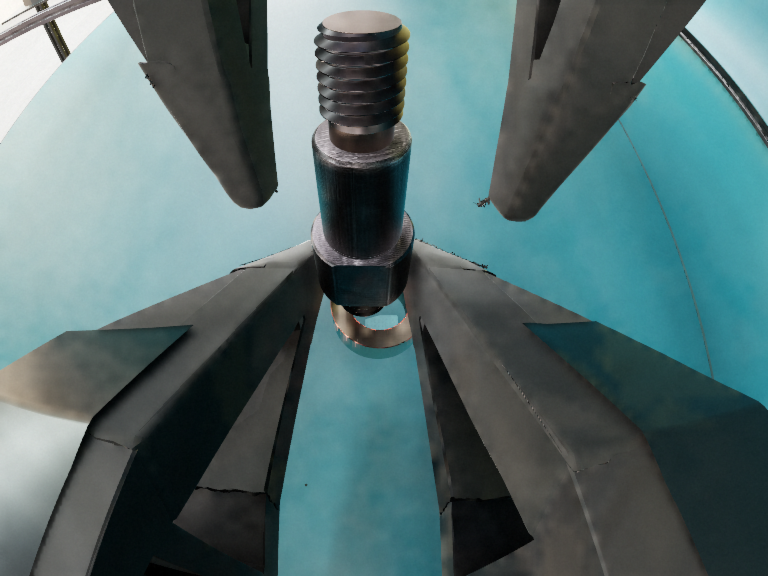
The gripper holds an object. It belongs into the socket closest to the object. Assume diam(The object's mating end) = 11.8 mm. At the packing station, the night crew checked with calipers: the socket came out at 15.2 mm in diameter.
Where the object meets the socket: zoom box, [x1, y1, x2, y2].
[280, 160, 490, 370]
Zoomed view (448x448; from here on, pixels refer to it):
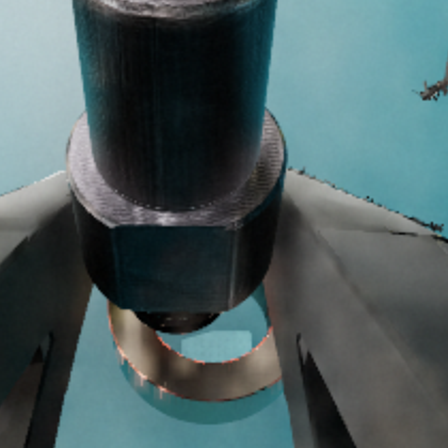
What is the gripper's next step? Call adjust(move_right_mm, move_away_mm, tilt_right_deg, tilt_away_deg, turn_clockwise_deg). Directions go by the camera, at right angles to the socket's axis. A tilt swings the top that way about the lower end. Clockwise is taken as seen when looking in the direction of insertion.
adjust(4.2, 0.2, 1, -6, 0)
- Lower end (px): [176, 294]
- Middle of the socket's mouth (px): [211, 301]
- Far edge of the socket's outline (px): [213, 243]
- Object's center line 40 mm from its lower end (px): [172, 34]
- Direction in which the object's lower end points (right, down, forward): [-0.04, 0.52, 0.85]
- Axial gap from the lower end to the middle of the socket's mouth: 2.0 mm
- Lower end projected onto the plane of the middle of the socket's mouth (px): [176, 301]
